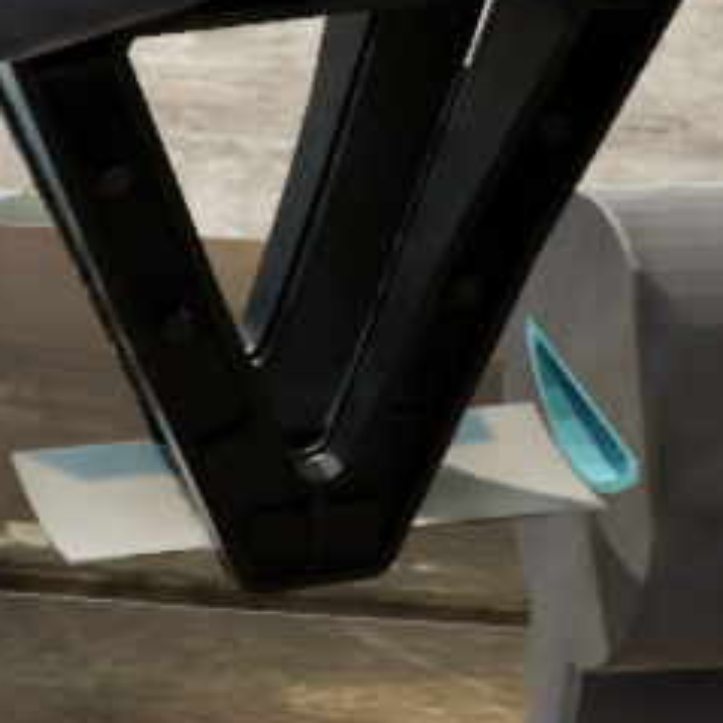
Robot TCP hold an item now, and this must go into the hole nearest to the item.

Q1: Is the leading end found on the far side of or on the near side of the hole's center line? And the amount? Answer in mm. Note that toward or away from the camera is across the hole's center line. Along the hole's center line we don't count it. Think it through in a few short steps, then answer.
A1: Leading end at [570, 462], hole at [577, 429]
Gap along the axis ≈ 3.2 mm
Pushed straight in, it lands at [603, 461]
Its miss has a component of 25.2 px to the near side
Scale that way ≈ 3.5 px/mm
Offset = 25.2 / 3.5 = 7.2 mm
Final answer: near side, 7.2 mm

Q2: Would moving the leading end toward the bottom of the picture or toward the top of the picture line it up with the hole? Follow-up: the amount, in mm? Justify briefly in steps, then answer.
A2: Leading end at [570, 462], hole at [577, 429]
Gap along the axis ≈ 3.2 mm
Pushed straight in, it lands at [603, 461]
Its miss has a component of 32.7 px toward the bottom of the picture
Scale that way ≈ 10.82 px/mm
Offset = 32.7 / 10.82 = 3.0 mm
Final answer: up, 3.0 mm

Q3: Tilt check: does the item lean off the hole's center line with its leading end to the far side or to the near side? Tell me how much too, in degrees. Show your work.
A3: If it were straight, the item would be seen about 71° from end-on
It's seen about 72° from end-on
Its tail end leans 72 - 71 = 1° to the far side, so its leading end points to the near side
Final answer: near side, 1°

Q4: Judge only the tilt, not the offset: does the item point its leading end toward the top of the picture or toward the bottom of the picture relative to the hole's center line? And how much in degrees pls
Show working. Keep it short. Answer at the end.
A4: Leading end at [570, 462]
50 mm back along its center line: [40, 515]
If it were straight, that would be at [40, 483]
The difference has a component of 31.7 px toward the bottom of the picture
At about 11.17 px/mm, that's 31.7 / 11.17 = 2.8 mm
Its tail end leans asin(2.8 / 50) = 3° that way, so its leading end points toward the top of the picture
Final answer: up, 3°

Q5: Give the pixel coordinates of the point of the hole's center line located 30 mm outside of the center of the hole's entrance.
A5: [267, 441]

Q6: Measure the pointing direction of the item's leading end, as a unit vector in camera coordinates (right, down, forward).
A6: [0.96, -0.09, 0.26]

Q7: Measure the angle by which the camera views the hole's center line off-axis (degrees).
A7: 71°

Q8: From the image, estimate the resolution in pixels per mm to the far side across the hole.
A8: 3.5

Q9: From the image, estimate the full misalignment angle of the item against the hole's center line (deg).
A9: 3°

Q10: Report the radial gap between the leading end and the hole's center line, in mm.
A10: 7.8 mm
